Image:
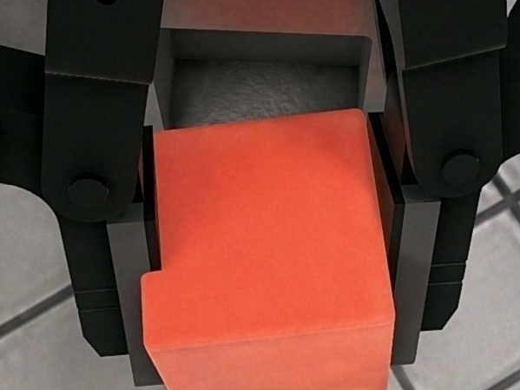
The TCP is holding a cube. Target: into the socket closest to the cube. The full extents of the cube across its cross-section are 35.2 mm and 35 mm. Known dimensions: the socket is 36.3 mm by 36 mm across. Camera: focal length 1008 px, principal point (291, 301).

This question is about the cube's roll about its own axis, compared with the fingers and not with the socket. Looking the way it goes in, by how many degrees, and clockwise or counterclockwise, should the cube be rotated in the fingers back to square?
It should be rotated 6° clockwise back to square.

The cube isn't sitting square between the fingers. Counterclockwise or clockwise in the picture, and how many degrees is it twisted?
Counterclockwise, 6°

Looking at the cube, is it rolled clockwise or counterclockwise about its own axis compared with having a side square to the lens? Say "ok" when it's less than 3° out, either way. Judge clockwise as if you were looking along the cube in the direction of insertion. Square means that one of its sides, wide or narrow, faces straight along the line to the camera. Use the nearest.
ok

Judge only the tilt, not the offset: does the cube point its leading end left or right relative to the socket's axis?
Left

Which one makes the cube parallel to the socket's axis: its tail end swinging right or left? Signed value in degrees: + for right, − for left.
-8

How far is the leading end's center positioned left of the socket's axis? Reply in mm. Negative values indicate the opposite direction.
-1

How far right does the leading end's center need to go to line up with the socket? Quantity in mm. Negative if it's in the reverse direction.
-1

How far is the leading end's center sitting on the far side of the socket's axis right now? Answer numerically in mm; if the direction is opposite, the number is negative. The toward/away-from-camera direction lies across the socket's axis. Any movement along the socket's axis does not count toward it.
0

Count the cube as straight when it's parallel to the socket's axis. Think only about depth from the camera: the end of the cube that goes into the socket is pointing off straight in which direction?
Away from the camera

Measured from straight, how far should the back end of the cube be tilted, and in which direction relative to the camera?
3°, away from the camera

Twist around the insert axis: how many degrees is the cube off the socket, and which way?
3°, counterclockwise

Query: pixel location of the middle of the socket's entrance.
(259, 94)

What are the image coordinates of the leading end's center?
(258, 175)

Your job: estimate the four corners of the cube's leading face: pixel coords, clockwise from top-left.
(132, 130), (364, 103), (361, 212), (170, 234)

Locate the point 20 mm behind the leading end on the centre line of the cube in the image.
(268, 284)

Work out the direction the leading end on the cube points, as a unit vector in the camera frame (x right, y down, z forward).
[-0.10, -0.91, 0.39]

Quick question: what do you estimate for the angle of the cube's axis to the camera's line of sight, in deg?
60

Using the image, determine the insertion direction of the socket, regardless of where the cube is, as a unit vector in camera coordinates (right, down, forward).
[0.04, -0.93, 0.35]

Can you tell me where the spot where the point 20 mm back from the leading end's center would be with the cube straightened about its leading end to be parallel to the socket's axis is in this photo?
(251, 287)

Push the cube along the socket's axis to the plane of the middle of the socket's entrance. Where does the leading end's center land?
(263, 93)
